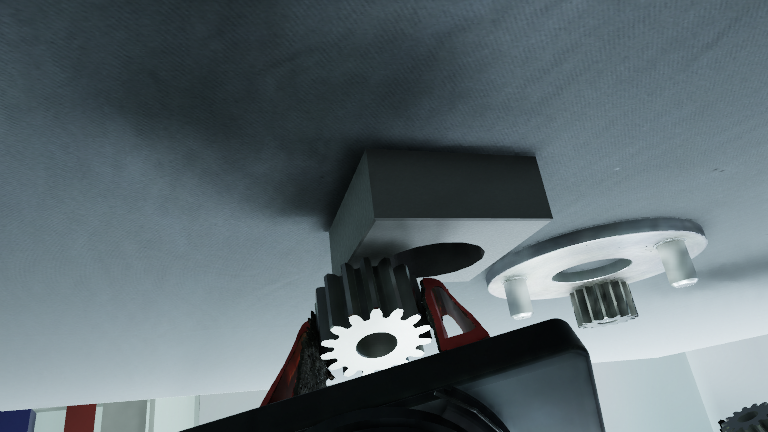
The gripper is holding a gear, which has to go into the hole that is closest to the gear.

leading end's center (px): (366, 293)
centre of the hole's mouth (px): (432, 261)
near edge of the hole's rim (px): (433, 243)
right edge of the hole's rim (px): (484, 254)
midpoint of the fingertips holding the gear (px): (368, 301)
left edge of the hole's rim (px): (380, 268)
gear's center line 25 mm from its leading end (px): (376, 344)
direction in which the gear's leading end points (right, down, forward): [-0.18, -0.63, 0.75]
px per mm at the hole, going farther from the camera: 0.7
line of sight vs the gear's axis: 49°
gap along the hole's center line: 10.6 mm
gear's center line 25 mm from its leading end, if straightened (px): (373, 356)
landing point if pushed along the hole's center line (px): (363, 269)
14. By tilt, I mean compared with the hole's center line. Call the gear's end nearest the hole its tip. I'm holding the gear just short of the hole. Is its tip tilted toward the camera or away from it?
Away from the camera.
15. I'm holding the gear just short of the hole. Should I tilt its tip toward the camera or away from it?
Toward the camera.
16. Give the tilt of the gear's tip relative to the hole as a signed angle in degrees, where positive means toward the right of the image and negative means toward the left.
-6°
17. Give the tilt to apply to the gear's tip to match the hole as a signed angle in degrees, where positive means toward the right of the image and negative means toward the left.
+6°
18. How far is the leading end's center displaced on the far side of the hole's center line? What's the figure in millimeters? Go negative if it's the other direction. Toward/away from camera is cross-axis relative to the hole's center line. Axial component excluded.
-2.9
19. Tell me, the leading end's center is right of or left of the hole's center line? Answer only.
left
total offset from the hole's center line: 29.0 mm
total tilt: 26°
